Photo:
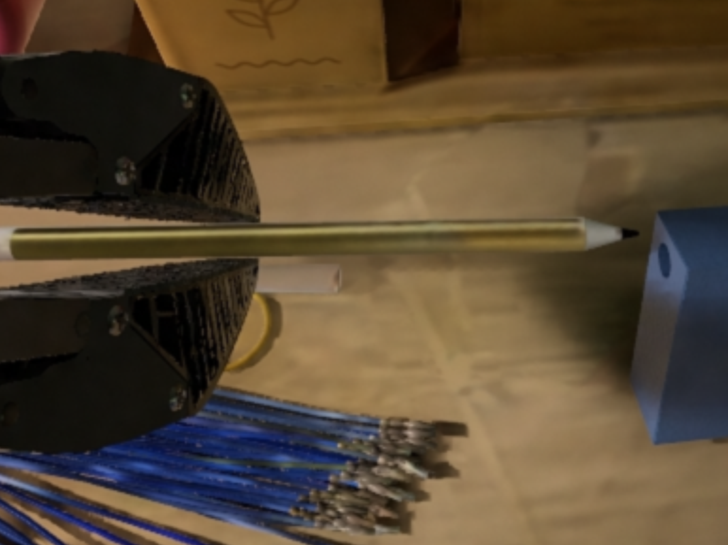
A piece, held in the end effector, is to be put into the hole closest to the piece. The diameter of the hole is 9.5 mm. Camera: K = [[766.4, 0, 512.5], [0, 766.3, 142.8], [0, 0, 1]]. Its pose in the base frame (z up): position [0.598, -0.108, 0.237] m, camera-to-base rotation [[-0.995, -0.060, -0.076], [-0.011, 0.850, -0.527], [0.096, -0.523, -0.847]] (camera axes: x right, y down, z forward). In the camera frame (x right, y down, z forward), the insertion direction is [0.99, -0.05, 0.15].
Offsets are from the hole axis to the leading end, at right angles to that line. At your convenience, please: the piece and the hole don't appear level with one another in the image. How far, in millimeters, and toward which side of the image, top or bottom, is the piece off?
Toward the top, 7.4 mm
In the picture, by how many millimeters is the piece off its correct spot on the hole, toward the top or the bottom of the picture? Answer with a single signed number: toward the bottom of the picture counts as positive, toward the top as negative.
-7.4 mm
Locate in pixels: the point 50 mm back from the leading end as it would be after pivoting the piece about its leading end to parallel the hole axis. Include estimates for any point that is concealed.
(445, 247)
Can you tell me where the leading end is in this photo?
(639, 233)
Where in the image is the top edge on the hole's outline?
(662, 242)
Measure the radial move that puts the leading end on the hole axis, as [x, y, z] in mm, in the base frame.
[-0.8, 5.7, -5.4]
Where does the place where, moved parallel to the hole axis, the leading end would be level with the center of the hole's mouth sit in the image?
(664, 231)
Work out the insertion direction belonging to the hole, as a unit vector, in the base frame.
[-0.99, -0.13, 0.00]
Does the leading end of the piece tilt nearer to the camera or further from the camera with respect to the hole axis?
nearer
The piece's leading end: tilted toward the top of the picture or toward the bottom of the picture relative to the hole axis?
down
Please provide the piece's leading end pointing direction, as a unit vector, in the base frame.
[-1.00, -0.04, 0.08]
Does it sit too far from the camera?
No.
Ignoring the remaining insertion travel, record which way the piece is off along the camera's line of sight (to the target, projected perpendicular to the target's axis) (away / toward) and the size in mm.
Toward, 2.7 mm
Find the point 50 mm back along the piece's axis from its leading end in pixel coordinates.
(445, 236)
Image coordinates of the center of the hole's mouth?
(664, 260)
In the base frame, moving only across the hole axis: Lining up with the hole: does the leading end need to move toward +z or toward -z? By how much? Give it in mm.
-z, 5.4 mm
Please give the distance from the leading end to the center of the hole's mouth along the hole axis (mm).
6.7 mm
